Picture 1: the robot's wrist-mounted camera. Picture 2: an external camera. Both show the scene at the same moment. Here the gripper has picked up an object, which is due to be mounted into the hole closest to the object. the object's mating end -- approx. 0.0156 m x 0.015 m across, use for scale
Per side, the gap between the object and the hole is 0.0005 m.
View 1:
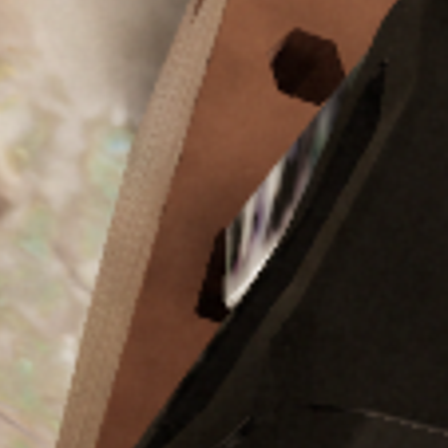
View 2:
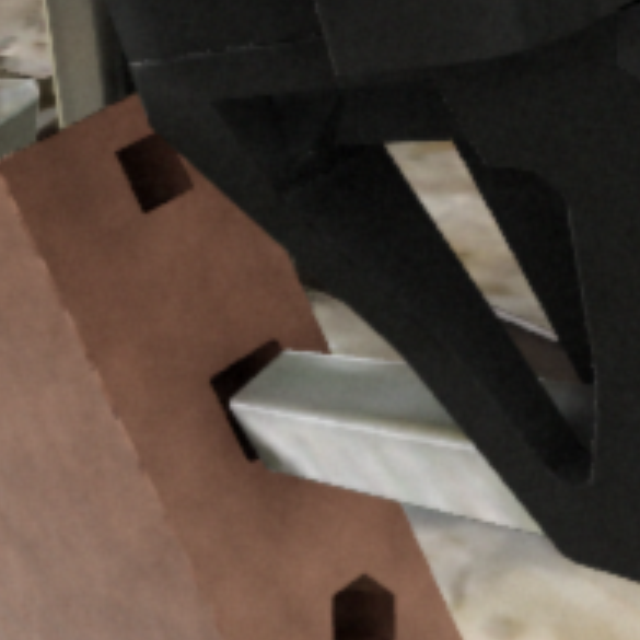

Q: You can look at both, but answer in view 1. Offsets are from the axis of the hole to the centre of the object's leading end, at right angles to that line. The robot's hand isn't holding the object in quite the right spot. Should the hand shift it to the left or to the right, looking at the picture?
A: It should shift it to the left.

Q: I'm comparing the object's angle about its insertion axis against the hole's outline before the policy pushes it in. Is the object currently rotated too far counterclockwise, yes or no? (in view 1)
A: Yes.

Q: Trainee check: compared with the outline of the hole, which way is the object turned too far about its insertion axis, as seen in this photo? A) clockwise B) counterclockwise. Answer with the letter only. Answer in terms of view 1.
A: B

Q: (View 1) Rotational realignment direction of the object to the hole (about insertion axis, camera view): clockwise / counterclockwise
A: clockwise

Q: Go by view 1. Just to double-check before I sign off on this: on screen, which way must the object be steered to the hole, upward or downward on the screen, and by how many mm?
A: Downward, 1.0 mm

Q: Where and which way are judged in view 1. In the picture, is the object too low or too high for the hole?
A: It's too high in the picture.

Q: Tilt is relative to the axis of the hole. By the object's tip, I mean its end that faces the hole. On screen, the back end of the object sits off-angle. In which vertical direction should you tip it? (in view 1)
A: Down

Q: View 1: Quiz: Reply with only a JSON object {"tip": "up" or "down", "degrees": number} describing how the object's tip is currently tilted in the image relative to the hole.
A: {"tip": "down", "degrees": 10}
